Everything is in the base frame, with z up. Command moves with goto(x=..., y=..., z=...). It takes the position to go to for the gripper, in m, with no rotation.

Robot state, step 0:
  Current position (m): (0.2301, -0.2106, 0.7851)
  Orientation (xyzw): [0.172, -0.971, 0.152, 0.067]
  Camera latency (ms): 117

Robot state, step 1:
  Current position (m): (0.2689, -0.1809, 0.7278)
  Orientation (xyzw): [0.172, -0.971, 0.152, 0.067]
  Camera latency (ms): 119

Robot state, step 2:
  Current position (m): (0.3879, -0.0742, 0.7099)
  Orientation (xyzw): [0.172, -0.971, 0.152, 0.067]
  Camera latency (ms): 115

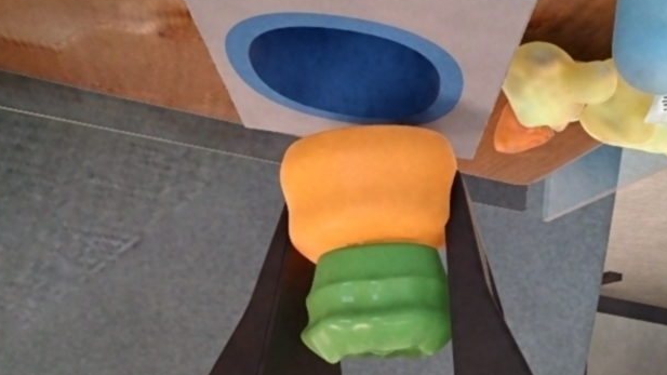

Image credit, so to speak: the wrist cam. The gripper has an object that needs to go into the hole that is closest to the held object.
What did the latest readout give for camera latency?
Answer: 115 ms
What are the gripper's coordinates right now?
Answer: (0.3879, -0.0742, 0.7099)
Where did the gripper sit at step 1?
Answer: (0.2689, -0.1809, 0.7278)
